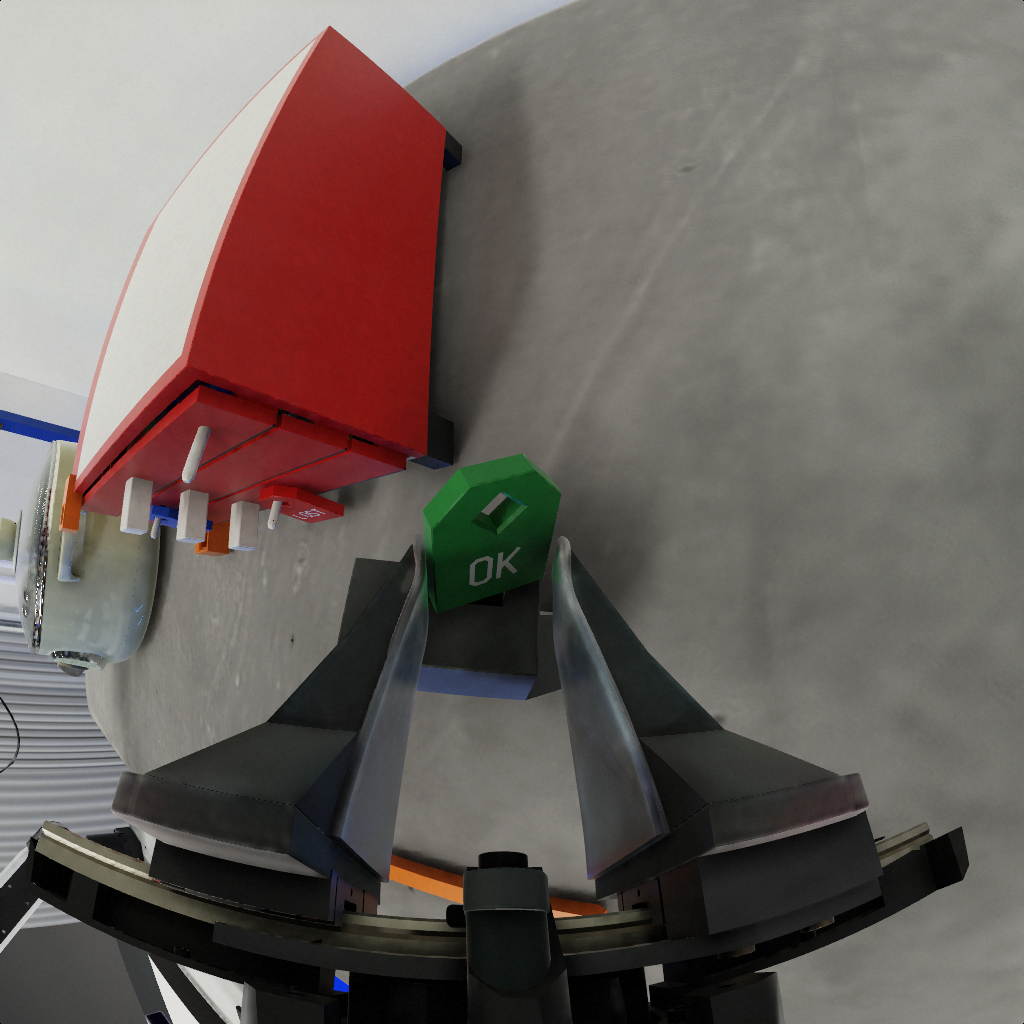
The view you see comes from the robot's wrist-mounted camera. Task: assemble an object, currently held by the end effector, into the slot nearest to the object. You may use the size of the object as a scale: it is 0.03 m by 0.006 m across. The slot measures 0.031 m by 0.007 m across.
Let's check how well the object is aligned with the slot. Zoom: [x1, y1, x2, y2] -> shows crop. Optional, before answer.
[320, 350, 670, 700]
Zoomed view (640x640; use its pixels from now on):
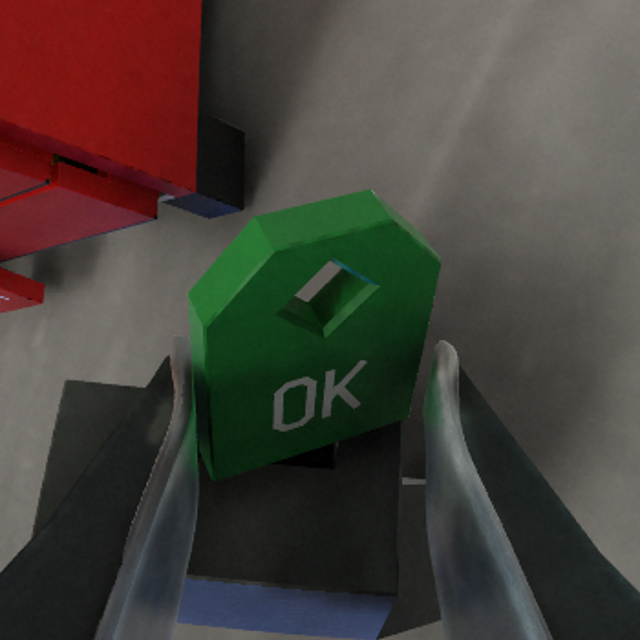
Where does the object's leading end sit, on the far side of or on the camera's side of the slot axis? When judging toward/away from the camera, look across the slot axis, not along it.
camera's side
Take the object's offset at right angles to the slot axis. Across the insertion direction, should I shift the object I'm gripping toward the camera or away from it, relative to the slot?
I should shift it away from the camera.
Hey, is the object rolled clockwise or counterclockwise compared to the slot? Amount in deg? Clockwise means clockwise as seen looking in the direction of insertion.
counterclockwise, 27.5°
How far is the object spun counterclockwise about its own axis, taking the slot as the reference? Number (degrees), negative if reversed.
27.5
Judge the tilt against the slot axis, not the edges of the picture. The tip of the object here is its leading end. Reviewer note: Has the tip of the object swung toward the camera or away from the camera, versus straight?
The tip has swung 11.1° toward the camera.
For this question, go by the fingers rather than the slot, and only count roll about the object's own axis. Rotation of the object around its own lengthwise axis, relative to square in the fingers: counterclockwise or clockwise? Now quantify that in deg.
counterclockwise, 23.5°
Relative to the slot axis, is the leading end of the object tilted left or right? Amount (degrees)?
left, 0.8°
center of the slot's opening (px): [231, 437]
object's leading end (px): [306, 434]
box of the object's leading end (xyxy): [198, 388, 409, 483]
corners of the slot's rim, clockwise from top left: [132, 406], [338, 425], [335, 469], [124, 448]
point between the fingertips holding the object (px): [310, 382]
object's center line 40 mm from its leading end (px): [323, 217]
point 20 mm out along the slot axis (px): [226, 373]
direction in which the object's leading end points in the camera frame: [-0.08, 0.70, 0.71]
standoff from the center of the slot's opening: 5.3 mm
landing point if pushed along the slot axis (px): [304, 449]
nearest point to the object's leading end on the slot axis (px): [230, 422]
